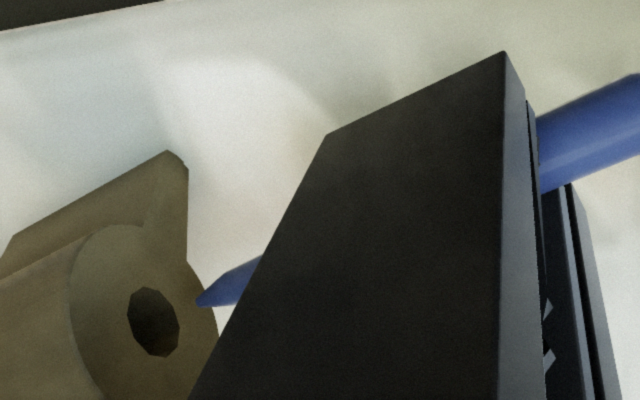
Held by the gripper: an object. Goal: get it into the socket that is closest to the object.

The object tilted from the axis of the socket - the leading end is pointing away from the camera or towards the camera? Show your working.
Leading end at x=199, y=302
50 mm back along its center line: x=465, y=187
If it were straight, that would be at x=468, y=185
The difference has a component of 2.9 px towards the camera
At about 0.89 px/mm, that's 2.9 / 0.89 = 3.3 mm
Its tail end leans asin(3.3 / 50) = 4° that way, so its leading end points away from the camera
Answer: Away

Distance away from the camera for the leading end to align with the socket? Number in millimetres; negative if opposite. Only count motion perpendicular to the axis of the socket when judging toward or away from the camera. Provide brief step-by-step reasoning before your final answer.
Leading end at x=199, y=302, socket at x=154, y=321
Gap along the axis ≈ 5.5 mm
Pushed straight in, it lands at x=175, y=313
Its miss has a component of 22.1 px away from the camera
Scale that way ≈ 3.68 px/mm
Offset = 22.1 / 3.68 = 6.0 mm
Answer: -6.0
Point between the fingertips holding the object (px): x=452, y=176
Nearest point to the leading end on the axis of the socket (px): x=179, y=310
